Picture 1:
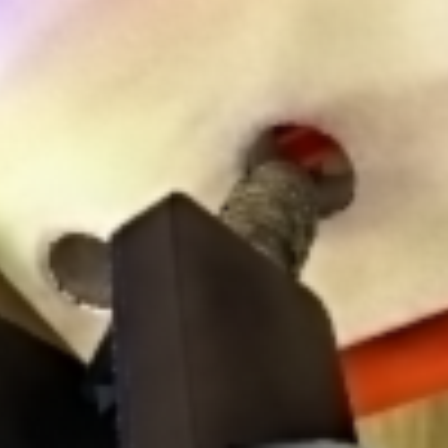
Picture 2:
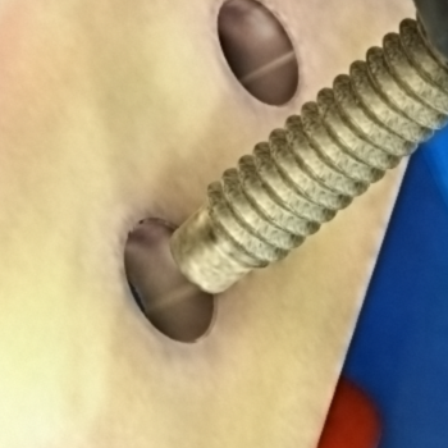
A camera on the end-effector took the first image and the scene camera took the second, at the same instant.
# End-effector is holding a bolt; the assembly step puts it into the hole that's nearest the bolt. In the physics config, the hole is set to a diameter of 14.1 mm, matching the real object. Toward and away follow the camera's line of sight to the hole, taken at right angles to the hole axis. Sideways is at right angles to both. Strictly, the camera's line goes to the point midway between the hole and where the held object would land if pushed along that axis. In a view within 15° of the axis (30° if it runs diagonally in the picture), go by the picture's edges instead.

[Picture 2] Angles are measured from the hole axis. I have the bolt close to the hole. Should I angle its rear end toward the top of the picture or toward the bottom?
Bottom
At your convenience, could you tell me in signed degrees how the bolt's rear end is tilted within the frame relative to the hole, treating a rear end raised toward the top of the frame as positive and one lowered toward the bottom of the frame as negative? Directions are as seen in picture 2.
+12°
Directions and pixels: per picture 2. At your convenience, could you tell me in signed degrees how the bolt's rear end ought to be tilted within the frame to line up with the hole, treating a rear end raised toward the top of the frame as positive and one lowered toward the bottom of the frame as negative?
-12°
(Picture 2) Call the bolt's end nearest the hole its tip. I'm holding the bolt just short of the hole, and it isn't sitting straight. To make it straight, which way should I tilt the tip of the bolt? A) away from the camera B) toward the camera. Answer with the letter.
A
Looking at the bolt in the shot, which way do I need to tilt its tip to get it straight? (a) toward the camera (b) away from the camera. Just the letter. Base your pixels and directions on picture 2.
b
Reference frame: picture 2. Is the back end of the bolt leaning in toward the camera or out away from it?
away
